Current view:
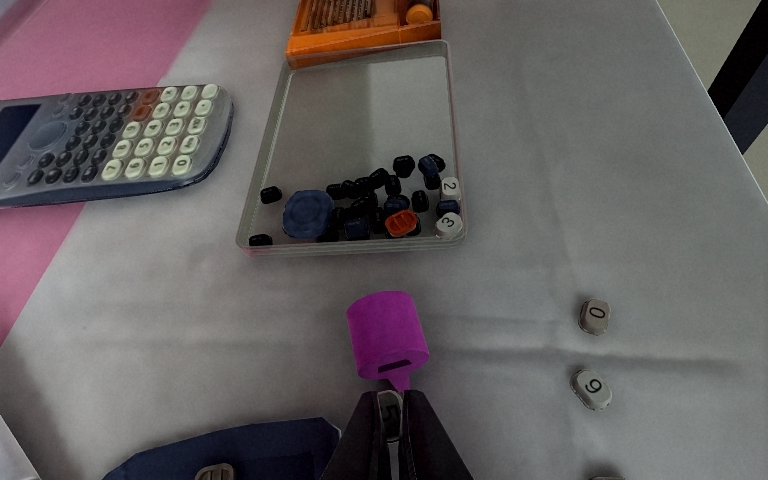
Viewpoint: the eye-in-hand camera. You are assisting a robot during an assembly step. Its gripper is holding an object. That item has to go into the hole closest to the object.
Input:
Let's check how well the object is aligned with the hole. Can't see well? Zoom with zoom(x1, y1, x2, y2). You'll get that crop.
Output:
zoom(310, 330, 430, 450)
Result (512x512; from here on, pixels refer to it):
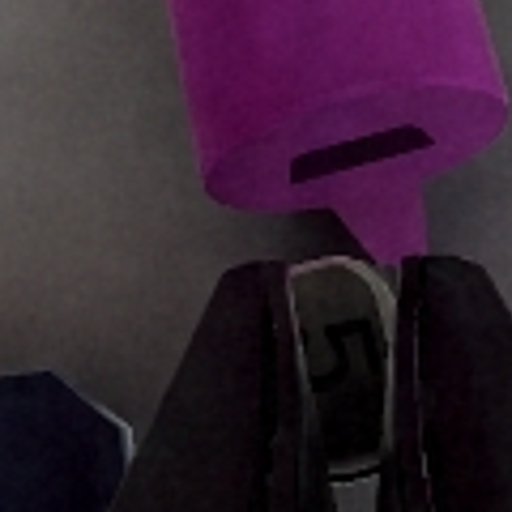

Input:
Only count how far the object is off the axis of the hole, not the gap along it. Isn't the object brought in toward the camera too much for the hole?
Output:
Yes

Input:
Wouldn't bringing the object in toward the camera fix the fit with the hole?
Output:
No

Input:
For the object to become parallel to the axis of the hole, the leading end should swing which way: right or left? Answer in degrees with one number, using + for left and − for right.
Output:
0.0

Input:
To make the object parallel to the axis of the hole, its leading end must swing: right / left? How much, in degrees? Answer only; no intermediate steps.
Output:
0.0°
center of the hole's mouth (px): (358, 152)
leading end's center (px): (313, 255)
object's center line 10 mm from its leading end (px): (354, 443)
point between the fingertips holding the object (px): (341, 369)
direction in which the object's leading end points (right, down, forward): [-0.22, -0.81, 0.54]
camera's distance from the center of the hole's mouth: 11.2 cm
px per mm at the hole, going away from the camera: 5.4
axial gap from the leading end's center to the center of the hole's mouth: 6.2 mm
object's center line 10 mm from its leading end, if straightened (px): (354, 442)
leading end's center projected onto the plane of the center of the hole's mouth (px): (289, 150)
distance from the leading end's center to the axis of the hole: 5.3 mm
